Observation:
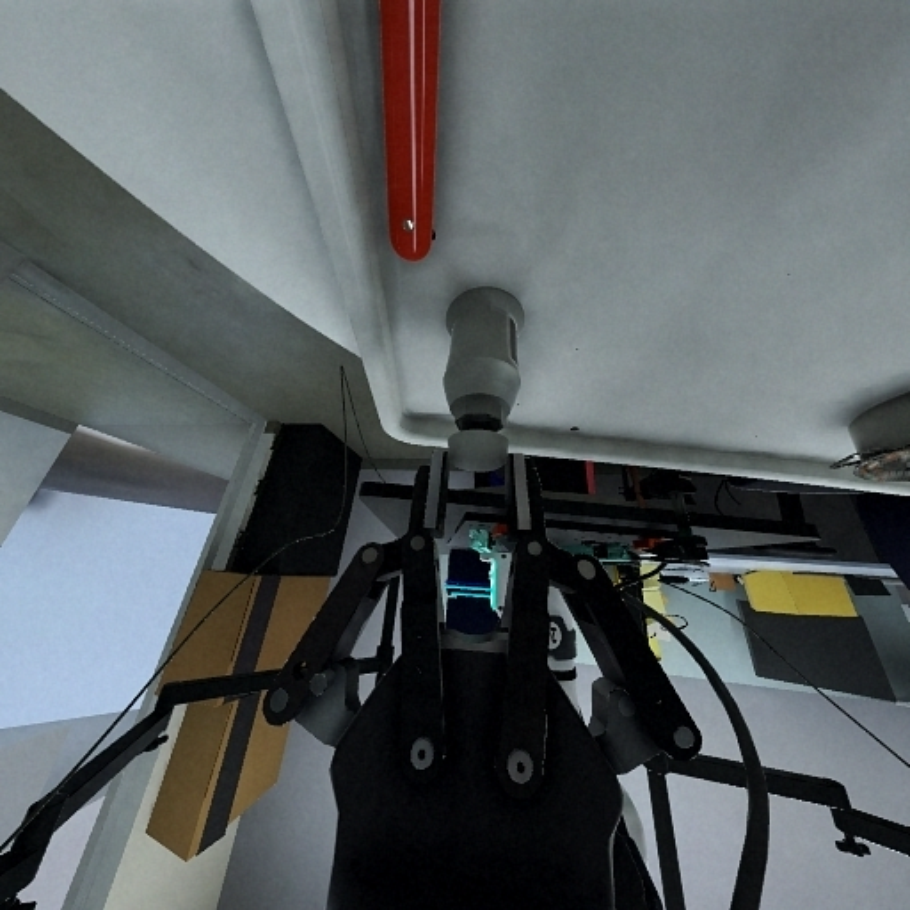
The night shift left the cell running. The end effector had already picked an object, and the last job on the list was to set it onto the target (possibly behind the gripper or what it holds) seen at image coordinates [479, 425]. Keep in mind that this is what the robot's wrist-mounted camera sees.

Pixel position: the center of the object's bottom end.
(477, 443)

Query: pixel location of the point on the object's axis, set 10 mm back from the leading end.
(477, 463)

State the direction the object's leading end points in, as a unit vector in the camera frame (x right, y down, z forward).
[0.06, -0.92, 0.38]

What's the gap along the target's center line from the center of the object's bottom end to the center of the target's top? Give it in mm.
8.5 mm

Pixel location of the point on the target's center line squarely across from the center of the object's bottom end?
(478, 440)

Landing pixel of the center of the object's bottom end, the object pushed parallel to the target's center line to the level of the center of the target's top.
(478, 428)

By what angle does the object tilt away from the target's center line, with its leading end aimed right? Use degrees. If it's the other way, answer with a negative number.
-1.1

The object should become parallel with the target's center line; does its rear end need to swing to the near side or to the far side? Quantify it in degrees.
0.3° to the near side

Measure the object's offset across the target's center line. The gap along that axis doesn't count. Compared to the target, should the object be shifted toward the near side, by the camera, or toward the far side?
Toward the near side, 3.2 mm.

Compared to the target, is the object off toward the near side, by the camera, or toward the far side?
Toward the far side, 3.2 mm.

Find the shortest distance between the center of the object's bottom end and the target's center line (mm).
3.2
